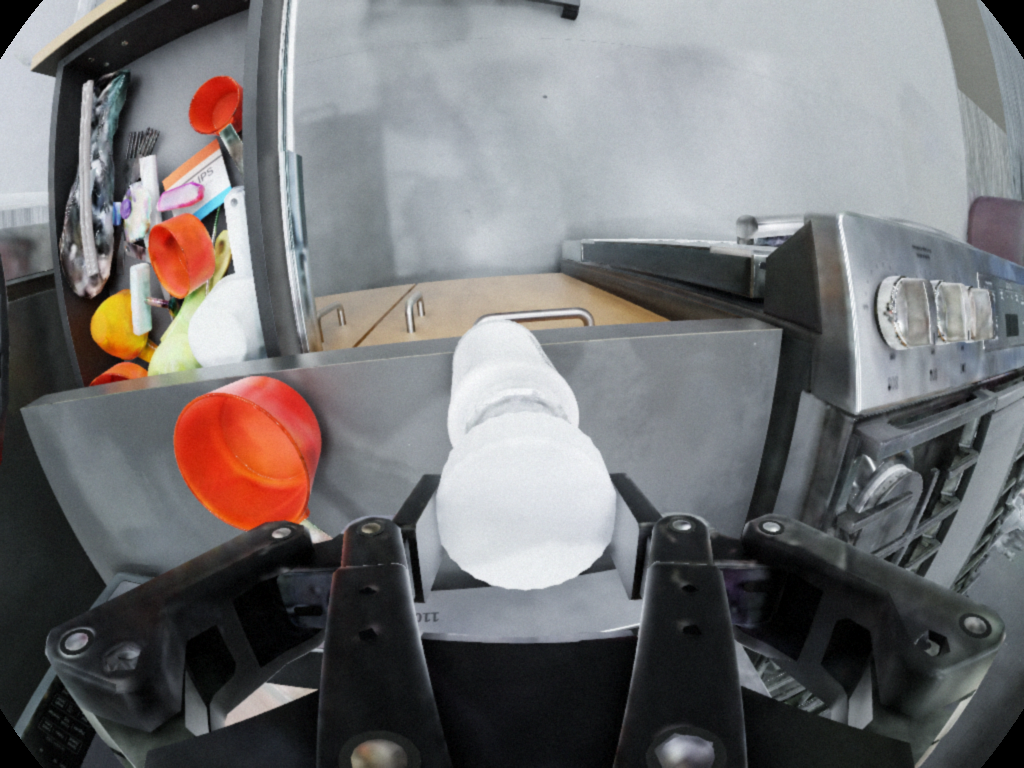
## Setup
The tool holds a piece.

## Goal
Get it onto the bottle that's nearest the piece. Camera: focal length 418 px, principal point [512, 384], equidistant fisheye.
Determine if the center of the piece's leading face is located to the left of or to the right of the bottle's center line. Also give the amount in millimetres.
left, 2.0 mm
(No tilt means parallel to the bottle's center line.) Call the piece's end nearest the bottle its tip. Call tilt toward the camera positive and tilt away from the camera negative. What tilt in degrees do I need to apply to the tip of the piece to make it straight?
+7°
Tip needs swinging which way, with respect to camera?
Toward the camera.
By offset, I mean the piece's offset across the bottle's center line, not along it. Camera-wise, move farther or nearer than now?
Nearer
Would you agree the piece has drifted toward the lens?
No
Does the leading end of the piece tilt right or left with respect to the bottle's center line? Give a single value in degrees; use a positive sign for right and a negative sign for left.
5
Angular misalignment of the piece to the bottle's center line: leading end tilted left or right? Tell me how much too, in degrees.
right, 5 degrees
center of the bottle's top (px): [518, 441]
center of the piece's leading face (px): [524, 489]
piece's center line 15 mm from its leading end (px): [526, 515]
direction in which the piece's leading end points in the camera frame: [0.00, -0.25, 0.97]
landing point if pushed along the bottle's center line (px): [514, 446]
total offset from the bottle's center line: 2.6 mm
